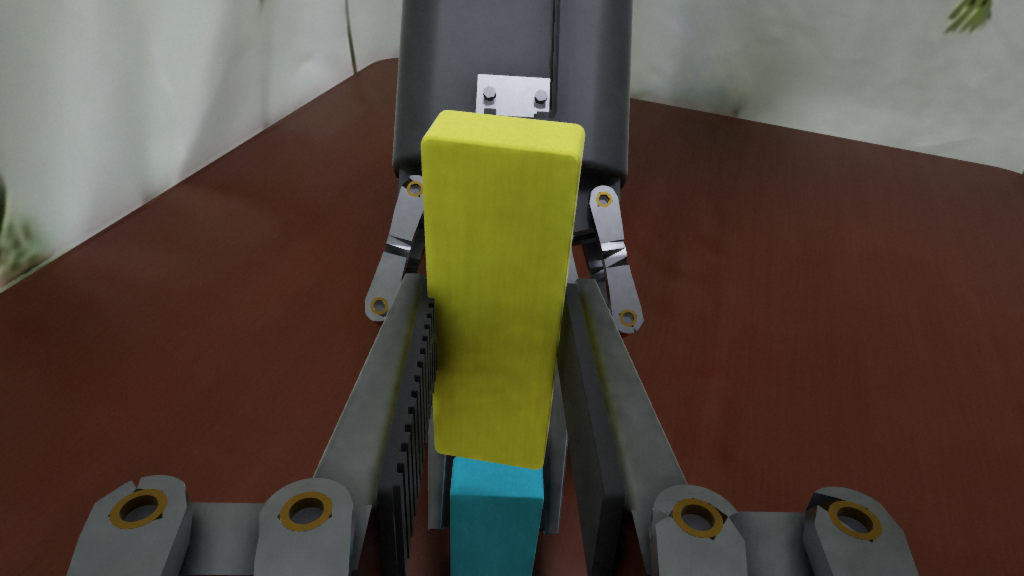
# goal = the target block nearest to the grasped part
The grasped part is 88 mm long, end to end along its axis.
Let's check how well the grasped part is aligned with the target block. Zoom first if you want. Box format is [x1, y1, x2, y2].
[220, 6, 790, 576]
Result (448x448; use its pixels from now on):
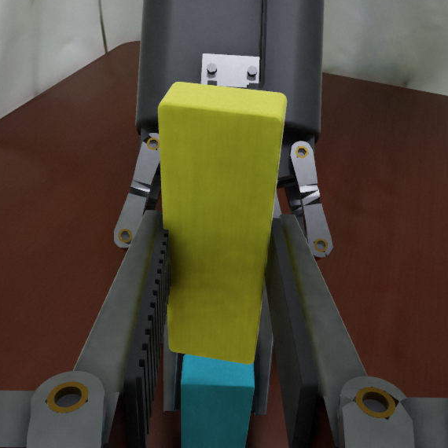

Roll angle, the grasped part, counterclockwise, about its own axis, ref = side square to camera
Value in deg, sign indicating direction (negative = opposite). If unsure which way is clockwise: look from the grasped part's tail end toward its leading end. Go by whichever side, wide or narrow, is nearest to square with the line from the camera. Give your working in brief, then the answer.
Across its leading end, its midline runs from [173, 336] to [255, 350]
Square to the camera, that would run from [172, 341] to [255, 344]
So it's rolled about 9° clockwise
So: -9

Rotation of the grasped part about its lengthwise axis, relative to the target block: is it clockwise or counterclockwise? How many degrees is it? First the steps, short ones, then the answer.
Across its leading end, its midline runs from [173, 336] to [255, 350]
Matched to the target block, that would run from [172, 342] to [255, 344]
So it's rolled about 10° clockwise
So: clockwise, 10°

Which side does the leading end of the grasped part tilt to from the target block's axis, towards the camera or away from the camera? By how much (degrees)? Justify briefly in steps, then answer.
Leading end at [214, 343]
50 mm back along its center line: [219, 227]
If it were straight, that would be at [220, 231]
The difference has a component of 3.1 px away from the camera
At about 2.32 px/mm, that's 3.1 / 2.32 = 1.3 mm
Its tail end leans asin(1.3 / 50) = 1° that way, so its leading end points towards the camera
So: towards, 1°

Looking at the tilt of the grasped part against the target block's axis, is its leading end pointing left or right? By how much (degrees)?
right, 1°

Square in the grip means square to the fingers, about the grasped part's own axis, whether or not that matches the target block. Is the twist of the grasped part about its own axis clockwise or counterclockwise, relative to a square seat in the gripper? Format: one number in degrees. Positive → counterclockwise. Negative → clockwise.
-10

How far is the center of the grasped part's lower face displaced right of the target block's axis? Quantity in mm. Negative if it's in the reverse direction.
-2.0

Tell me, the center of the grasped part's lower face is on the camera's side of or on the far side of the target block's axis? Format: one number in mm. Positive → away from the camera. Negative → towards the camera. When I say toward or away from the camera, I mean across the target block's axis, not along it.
-9.6

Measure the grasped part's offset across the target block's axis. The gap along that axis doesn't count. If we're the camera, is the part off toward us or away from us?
toward us
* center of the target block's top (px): [218, 369]
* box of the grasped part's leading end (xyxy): [168, 322, 257, 366]
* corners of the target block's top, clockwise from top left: [183, 352], [253, 354], [254, 386], [180, 384]
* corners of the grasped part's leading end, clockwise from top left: [178, 322], [257, 335], [253, 366], [168, 352]
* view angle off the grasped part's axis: 39°
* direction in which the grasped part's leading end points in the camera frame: [-0.05, 0.79, 0.61]

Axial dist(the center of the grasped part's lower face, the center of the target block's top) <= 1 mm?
no
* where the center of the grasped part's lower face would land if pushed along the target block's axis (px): [211, 390]
